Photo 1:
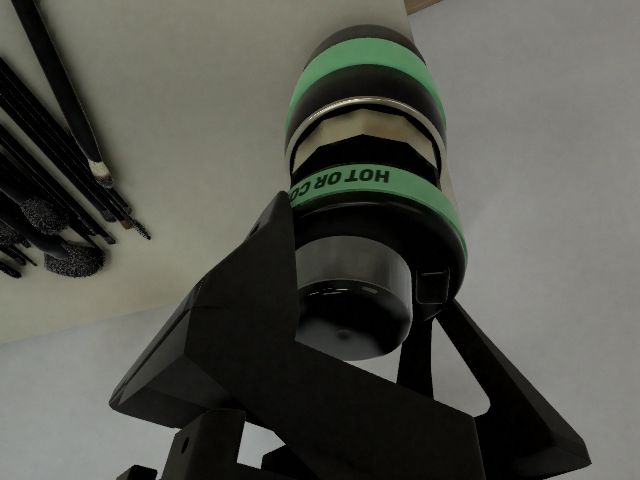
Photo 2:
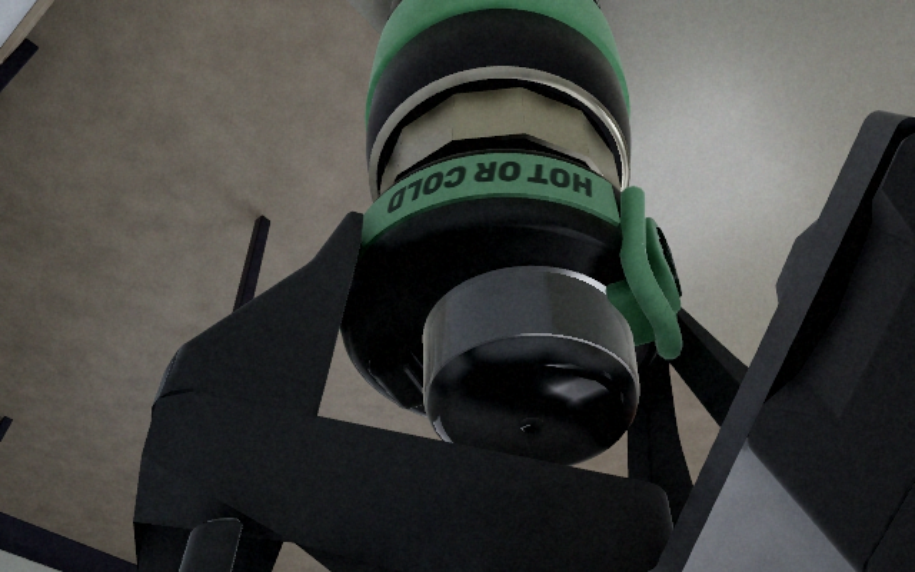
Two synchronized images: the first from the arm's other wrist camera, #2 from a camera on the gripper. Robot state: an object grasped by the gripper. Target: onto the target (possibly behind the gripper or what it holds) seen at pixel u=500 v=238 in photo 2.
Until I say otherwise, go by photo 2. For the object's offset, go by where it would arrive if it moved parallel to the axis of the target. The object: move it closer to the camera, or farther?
Farther

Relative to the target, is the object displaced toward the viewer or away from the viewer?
Toward the viewer
